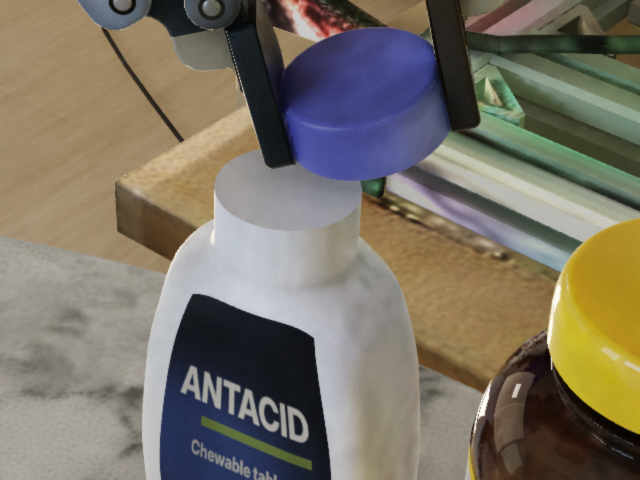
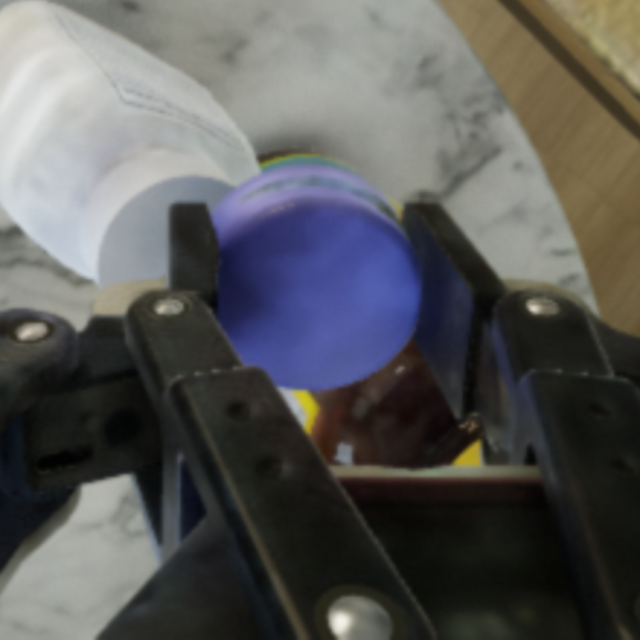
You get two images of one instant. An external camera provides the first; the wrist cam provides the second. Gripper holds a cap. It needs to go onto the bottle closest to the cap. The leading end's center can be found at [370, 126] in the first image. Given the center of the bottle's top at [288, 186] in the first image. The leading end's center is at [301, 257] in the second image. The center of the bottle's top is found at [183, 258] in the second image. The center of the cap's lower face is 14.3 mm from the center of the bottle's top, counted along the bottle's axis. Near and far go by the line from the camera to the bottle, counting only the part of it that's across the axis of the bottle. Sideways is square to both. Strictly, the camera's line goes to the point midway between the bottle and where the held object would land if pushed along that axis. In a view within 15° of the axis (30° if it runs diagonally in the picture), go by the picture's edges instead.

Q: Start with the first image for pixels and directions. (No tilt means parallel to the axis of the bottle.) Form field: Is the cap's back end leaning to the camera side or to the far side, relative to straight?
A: The back end leans 6° to the camera side.
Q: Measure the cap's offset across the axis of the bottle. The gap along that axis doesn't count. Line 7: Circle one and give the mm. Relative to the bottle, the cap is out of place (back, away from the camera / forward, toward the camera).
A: Back, away from the camera, 6 mm
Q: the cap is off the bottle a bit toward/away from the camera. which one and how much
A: away, 6 mm
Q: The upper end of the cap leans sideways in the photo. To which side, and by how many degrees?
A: Left, 15°
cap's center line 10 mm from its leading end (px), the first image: [361, 92]
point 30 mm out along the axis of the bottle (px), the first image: [291, 75]
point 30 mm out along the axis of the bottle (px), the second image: [236, 340]
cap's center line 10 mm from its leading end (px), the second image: [310, 288]
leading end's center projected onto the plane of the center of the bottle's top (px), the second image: [272, 225]
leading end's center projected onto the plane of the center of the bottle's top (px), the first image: [367, 177]
